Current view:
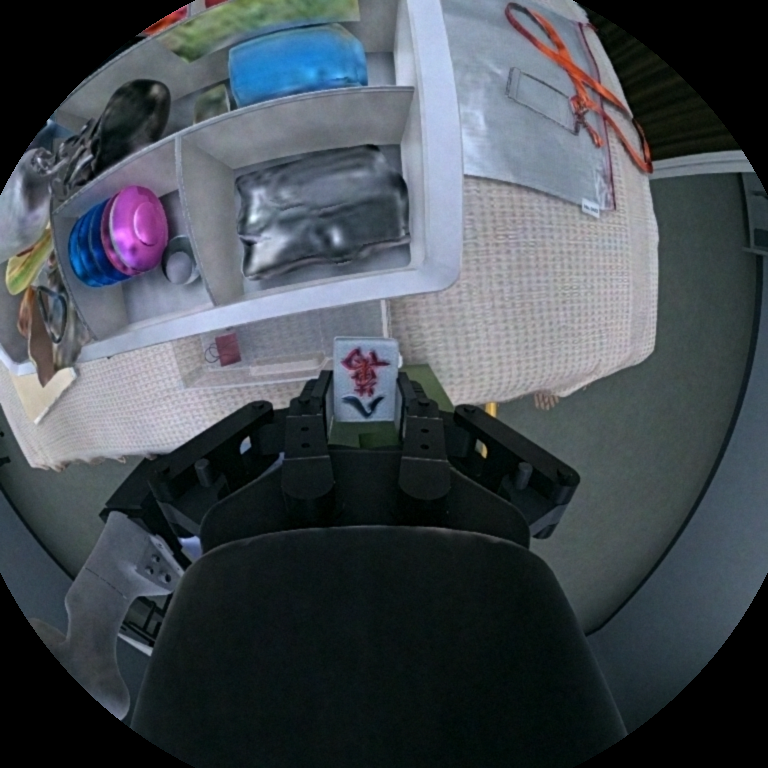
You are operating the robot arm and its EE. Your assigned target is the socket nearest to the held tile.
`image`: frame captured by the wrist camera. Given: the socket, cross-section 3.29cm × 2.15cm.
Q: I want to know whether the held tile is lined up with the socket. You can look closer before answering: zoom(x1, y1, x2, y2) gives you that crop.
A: zoom(240, 260, 480, 500)
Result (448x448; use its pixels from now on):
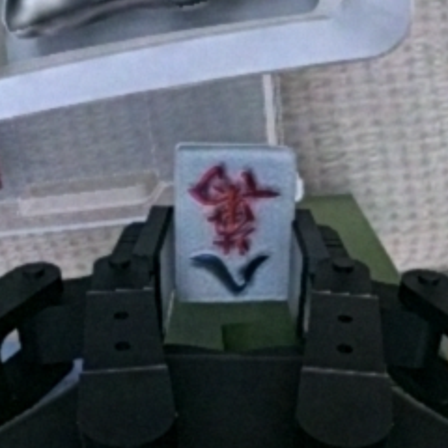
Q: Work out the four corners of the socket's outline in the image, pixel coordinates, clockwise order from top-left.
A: (220, 324), (315, 315), (324, 350), (219, 360)
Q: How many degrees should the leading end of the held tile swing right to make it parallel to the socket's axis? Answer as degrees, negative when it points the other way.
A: 7.1
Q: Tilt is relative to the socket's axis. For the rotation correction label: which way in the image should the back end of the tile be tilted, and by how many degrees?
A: Left, 7.1°
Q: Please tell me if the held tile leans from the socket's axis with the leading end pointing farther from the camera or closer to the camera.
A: closer
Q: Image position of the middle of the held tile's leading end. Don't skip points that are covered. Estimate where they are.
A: (230, 291)
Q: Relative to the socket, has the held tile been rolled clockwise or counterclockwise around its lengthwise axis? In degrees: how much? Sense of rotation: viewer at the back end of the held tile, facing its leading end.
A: counterclockwise, 7.5°
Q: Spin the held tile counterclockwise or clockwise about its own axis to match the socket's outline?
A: clockwise
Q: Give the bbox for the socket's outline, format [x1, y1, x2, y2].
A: [219, 315, 324, 360]
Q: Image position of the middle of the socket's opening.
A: (270, 337)
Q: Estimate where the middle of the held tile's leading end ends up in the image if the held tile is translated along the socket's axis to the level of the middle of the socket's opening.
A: (238, 358)
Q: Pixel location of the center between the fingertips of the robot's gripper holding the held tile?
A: (230, 246)
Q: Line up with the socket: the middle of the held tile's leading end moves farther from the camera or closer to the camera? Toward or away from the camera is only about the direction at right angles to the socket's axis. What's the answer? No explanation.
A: farther
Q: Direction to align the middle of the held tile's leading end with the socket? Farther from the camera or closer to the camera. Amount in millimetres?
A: farther, 10 mm
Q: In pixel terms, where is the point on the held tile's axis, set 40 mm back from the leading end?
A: (233, 153)
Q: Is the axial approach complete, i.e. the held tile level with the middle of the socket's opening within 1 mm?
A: no
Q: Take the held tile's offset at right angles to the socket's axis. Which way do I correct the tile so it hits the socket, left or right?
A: right
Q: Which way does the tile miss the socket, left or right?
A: left
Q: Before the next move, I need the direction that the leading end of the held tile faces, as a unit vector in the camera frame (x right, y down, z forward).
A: [-0.03, 0.98, 0.19]
